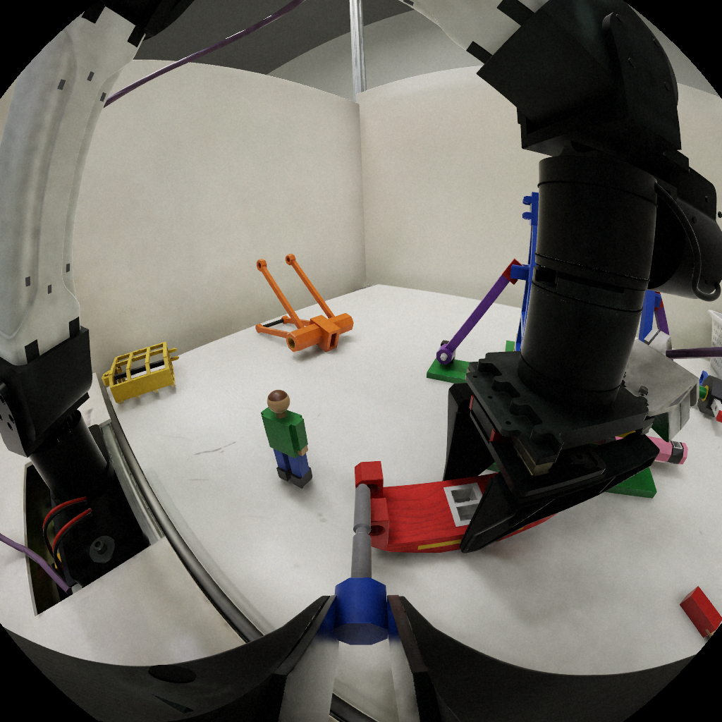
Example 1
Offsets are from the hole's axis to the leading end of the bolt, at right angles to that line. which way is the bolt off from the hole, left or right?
left
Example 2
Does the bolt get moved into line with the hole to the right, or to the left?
right
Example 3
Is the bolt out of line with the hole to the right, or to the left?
left
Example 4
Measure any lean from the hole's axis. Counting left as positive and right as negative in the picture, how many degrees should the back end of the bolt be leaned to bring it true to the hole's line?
-3°
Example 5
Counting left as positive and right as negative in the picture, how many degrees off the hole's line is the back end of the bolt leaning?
3°
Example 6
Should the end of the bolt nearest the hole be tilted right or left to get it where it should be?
left
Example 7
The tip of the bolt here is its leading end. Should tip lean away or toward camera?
toward
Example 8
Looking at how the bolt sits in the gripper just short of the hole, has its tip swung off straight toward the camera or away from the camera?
Its tip has swung 15° away from the camera.
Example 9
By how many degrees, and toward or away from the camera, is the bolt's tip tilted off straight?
15 degrees, away from the camera.
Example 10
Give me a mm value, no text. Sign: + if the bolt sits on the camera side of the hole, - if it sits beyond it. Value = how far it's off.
10.0
